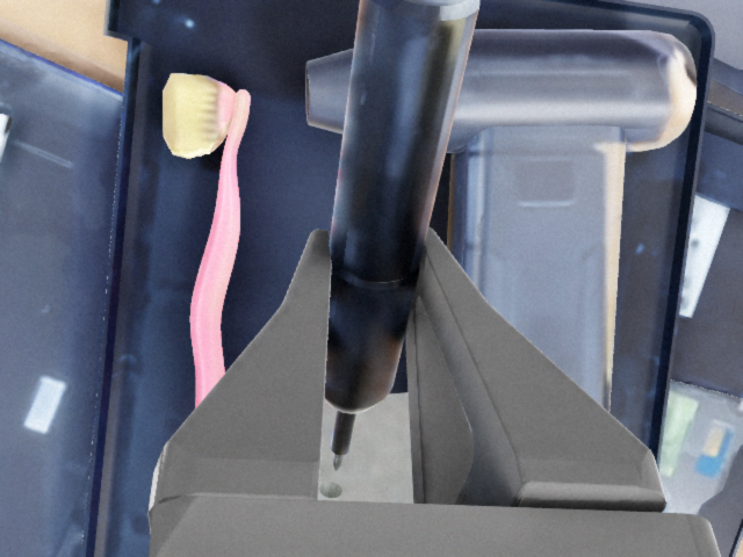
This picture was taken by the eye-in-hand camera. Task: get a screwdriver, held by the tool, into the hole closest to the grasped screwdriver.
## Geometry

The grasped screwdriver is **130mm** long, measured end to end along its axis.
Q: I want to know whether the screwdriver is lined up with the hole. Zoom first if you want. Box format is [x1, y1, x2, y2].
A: [240, 360, 390, 510]
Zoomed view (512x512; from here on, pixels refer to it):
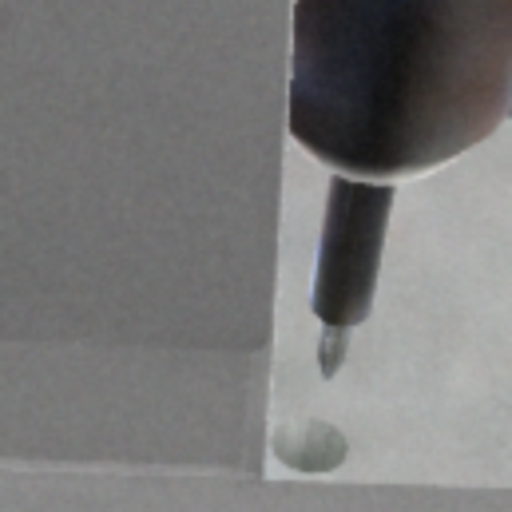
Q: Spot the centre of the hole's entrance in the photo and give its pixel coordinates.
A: x=309, y=445
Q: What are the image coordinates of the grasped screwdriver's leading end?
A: x=328, y=376
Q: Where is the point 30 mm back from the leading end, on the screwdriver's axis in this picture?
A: x=372, y=127
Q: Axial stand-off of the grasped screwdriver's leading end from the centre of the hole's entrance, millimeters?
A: 5.3 mm
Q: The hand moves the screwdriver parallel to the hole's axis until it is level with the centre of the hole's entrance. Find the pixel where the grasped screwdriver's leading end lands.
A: x=318, y=428
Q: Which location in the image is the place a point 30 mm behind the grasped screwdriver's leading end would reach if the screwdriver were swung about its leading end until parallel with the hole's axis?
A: x=385, y=57
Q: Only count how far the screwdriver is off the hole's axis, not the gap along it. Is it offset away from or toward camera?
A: Away
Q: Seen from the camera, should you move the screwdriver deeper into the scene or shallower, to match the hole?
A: Shallower
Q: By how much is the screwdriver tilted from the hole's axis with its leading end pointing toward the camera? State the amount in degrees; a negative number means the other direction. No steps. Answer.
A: -14
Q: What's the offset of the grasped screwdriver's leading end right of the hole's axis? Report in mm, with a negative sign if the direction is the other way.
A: 0.5
